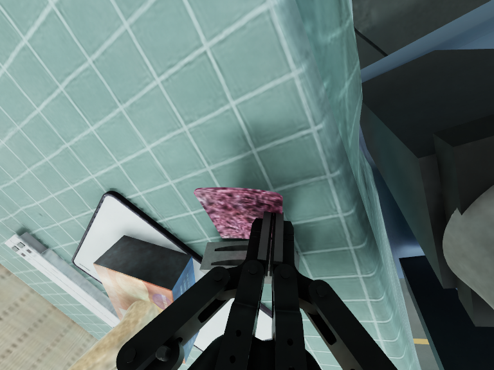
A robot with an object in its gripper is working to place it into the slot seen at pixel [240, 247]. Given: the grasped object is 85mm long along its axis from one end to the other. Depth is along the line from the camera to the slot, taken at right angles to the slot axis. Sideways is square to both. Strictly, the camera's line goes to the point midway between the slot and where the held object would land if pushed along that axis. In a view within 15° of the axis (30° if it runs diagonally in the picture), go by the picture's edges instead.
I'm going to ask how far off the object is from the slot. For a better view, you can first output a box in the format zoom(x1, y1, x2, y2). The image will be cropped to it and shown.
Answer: zoom(150, 130, 320, 300)
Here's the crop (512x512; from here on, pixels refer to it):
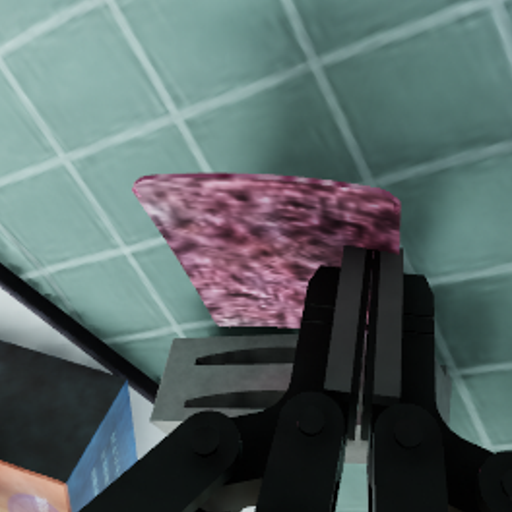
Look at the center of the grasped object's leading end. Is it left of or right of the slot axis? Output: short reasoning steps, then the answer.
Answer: Leading end at (305, 330), slot at (274, 355)
Gap along the axis ≈ 6.6 mm
Pushed straight in, it lands at (313, 340)
Its miss has a component of 39.4 px right
Scale that way ≈ 3.23 px/mm
Offset = 39.4 / 3.23 = 12.2 mm
=> Right
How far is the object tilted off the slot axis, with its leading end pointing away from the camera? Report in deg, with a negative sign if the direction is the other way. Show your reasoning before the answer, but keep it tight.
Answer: Leading end at (305, 330)
50 mm back along its center line: (283, 259)
If it were straight, that would be at (237, 238)
The difference has a component of 39.6 px towards the camera
At about 2.98 px/mm, that's 39.6 / 2.98 = 13.3 mm
Its tail end leans asin(13.3 / 50) = 15° that way, so its leading end points away from the camera
=> 15
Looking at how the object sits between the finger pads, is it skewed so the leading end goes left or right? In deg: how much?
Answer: Right, 4°
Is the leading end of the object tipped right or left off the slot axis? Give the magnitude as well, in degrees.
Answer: Left, 6°
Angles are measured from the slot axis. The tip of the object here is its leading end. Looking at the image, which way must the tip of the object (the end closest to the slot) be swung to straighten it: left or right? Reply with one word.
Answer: right
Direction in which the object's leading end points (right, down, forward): [0.12, 0.56, 0.82]
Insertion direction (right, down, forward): [0.36, 0.64, 0.68]
